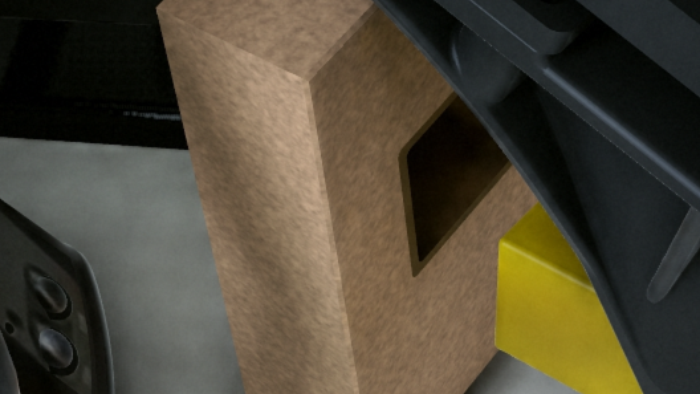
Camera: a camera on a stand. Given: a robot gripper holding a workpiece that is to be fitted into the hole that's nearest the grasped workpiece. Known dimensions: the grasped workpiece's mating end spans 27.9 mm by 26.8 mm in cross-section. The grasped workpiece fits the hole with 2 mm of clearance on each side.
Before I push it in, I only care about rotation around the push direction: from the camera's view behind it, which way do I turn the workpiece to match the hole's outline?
Counterclockwise

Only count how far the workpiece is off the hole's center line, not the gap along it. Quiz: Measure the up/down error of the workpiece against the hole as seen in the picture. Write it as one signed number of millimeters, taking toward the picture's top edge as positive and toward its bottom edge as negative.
-9.4 mm

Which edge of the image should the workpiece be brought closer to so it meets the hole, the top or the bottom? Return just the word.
top
